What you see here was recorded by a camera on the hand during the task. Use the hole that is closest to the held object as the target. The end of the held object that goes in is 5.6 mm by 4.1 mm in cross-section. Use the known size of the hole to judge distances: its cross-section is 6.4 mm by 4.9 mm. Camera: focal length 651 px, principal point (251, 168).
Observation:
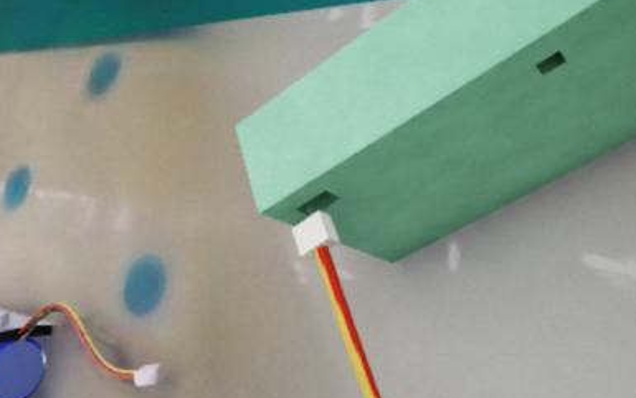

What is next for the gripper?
Tilt the held object's tail end 7.1 degrees further from the camera, pivoting on its leading end. Twist it 3.3 degrees clockwise, as seen from its tail end. Shift the held object 1.9 mm to the right and 2.6 mm further from the camera. Then push it straight in.
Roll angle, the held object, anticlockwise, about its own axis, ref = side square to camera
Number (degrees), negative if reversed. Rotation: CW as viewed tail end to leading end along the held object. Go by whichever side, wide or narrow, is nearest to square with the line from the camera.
32.8
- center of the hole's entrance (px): (318, 203)
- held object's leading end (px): (312, 221)
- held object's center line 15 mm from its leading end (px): (335, 307)
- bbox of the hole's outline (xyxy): [295, 191, 339, 215]
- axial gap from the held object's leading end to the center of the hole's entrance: 4.0 mm
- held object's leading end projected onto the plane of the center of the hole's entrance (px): (305, 200)
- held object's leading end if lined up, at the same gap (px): (325, 225)
